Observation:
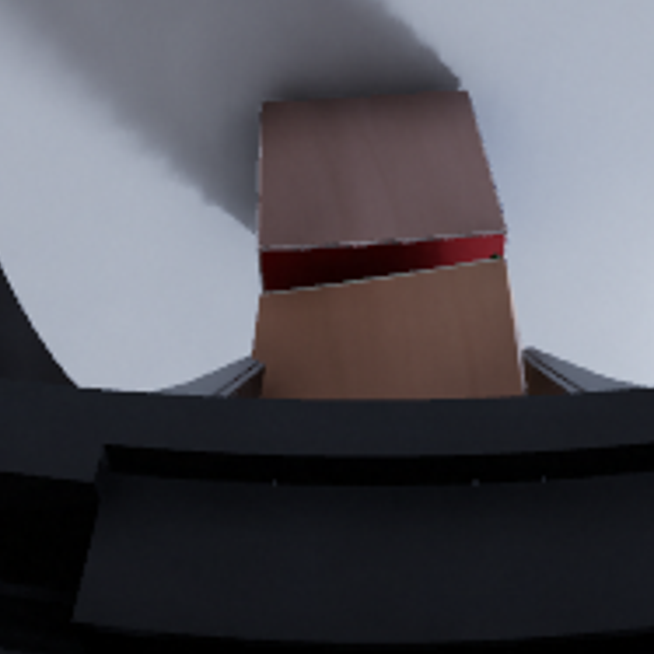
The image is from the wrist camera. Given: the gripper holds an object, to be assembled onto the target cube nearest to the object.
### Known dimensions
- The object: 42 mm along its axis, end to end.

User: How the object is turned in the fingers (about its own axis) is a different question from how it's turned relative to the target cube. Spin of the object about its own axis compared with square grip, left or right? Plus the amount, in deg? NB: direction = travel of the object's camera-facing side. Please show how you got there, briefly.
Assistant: Across its leading end, its midline runs from [290, 364] to [520, 331]
Square in the fingers, that would run from [286, 349] to [520, 346]
So it's rolled about 12° left
Answer: 12° left

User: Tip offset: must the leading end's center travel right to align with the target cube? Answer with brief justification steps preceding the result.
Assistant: Leading end at [403, 350], target cube at [384, 325]
Gap along the axis ≈ 6.3 mm
Pushed straight on, it lands at [400, 322]
Its miss has a component of 15.9 px right
Scale that way ≈ 5.92 px/mm
Offset = 15.9 / 5.92 = 2.7 mm
Answer: no

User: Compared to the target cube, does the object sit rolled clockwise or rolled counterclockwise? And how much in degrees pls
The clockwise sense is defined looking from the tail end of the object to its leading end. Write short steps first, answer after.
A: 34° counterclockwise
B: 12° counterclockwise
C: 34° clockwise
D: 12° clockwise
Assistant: Across its leading end, its midline runs from [290, 364] to [520, 331]
Matched to the target cube, that would run from [286, 350] to [520, 346]
So it's rolled about 12° counterclockwise
Answer: B

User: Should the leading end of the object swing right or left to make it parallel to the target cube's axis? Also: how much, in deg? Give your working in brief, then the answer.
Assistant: Leading end at [403, 350]
10 mm back along its center line: [404, 396]
If it were straight, that would be at [410, 396]
The difference has a component of 5.5 px left
At about 6.37 px/mm, that's 5.5 / 6.37 = 0.9 mm
Its tail end leans asin(0.9 / 10) = 5° that way, so its leading end points right
Answer: 5° left

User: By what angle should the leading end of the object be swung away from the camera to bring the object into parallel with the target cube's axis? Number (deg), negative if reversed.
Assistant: -1

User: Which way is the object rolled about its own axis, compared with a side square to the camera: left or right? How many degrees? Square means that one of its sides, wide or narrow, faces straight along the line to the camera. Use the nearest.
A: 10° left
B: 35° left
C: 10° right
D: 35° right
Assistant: A

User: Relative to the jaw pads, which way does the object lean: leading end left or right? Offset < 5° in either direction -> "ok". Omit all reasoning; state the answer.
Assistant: ok

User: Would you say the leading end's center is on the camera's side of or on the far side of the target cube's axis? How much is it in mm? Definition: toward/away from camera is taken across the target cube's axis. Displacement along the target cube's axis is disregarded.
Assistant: 0.2 mm to the camera's side
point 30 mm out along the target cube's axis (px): [401, 468]
